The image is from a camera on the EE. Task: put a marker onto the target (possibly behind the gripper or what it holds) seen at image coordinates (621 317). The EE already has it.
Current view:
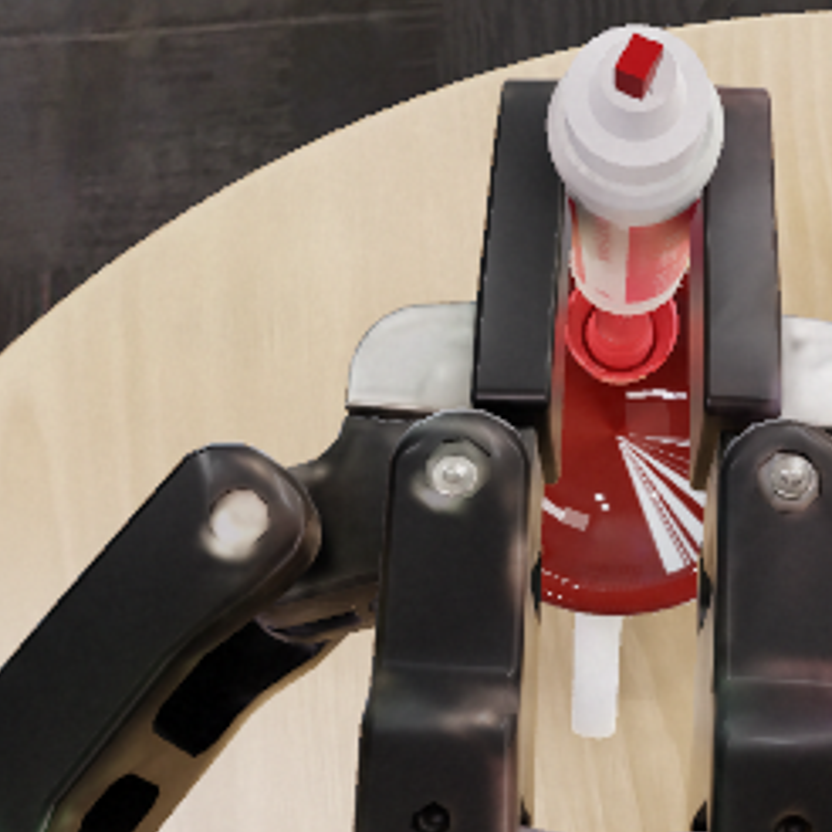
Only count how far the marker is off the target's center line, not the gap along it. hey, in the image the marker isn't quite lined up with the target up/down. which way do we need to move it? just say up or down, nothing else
down
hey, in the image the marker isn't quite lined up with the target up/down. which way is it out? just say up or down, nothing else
up
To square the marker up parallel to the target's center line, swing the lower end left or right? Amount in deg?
left, 1 degree
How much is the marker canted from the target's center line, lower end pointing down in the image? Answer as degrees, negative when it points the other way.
-4
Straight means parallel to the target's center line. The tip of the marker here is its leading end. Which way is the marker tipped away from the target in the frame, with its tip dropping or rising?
rising
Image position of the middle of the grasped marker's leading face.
(627,259)
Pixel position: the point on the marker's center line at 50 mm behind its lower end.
(630,201)
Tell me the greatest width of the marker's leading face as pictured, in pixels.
113 px
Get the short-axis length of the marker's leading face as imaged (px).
111 px
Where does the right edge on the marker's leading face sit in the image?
(684,259)
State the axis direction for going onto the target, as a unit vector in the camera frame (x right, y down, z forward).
[-0.02, 0.27, 0.96]
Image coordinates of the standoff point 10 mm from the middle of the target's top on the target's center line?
(622,306)
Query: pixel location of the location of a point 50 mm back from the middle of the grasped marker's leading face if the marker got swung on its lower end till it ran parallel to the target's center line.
(637,172)
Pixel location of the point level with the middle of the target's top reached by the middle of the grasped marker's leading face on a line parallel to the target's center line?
(627,262)
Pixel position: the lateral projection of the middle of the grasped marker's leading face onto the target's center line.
(621,315)
